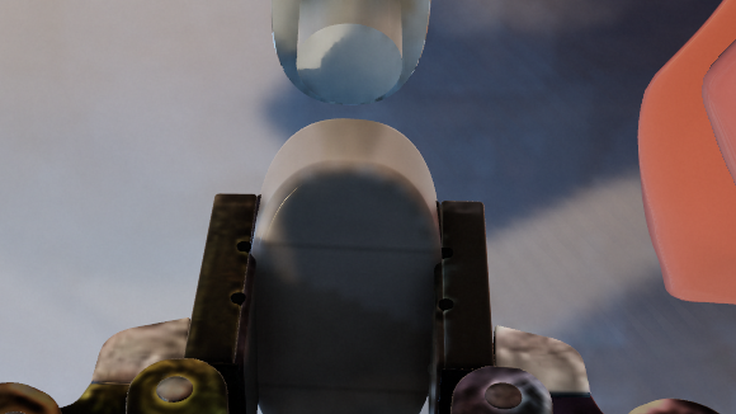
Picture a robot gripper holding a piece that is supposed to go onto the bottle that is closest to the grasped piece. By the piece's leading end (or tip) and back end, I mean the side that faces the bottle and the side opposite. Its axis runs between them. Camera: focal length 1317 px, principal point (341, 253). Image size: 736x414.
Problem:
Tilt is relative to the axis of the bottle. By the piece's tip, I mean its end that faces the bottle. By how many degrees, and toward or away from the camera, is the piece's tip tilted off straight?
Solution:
27.4 degrees, away from the camera.
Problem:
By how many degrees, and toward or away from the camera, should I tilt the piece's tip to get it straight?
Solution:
27.4 degrees, toward the camera.
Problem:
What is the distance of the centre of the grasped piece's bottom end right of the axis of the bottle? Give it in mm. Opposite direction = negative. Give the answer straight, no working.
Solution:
+0.4
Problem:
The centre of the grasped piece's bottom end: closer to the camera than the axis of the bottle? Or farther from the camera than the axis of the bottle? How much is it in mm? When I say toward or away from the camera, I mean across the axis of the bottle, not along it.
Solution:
farther, 3.5 mm
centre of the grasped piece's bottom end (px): (345, 262)
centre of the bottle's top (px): (349, 65)
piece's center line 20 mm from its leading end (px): (343, 318)
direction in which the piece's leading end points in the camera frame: [0.02, -0.38, 0.93]
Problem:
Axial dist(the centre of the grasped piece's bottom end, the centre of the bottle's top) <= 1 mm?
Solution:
no
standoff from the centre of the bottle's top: 40.9 mm
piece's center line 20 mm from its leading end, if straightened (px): (342, 370)
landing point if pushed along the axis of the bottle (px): (351, 80)
